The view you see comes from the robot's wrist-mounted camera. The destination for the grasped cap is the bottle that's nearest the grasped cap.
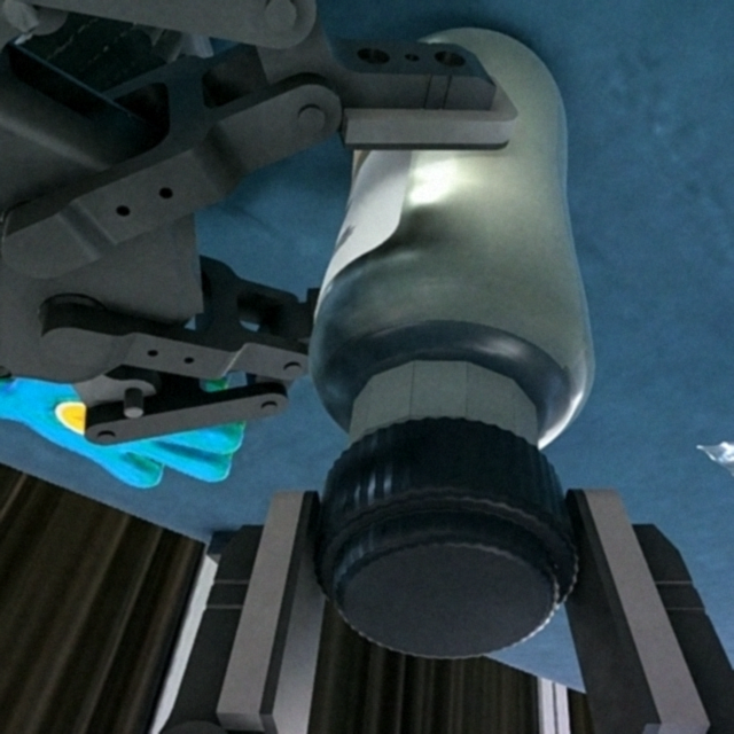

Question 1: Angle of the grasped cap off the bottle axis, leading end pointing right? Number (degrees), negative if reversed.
-5

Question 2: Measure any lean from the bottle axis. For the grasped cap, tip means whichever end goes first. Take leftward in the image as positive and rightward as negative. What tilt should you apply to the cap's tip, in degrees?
-5°

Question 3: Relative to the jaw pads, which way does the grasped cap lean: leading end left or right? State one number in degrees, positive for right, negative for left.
0

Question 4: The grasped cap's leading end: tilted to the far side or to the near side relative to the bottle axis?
far side

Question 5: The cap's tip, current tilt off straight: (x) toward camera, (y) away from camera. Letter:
y

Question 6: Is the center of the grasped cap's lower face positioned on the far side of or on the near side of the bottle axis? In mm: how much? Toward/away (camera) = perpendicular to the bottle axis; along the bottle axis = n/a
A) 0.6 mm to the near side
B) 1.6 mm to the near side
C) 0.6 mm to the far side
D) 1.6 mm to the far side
B

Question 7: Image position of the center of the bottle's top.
[441, 470]

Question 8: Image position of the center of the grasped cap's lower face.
[439, 501]

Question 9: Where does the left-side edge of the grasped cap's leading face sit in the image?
[322, 500]

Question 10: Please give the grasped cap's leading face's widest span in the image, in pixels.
239

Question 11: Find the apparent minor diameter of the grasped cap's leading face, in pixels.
157

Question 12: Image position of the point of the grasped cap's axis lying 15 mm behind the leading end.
[444, 576]

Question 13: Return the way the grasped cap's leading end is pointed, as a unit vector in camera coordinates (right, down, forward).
[0.05, -0.61, 0.79]

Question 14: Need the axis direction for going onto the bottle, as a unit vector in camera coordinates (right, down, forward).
[0.12, -0.76, 0.64]

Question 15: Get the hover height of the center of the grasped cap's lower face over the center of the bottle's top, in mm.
7.2

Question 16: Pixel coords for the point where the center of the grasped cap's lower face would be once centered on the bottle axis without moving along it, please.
[440, 505]

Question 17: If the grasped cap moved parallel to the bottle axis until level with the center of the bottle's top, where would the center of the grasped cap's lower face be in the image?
[441, 466]

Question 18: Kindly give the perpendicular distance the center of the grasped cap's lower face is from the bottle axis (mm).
1.6
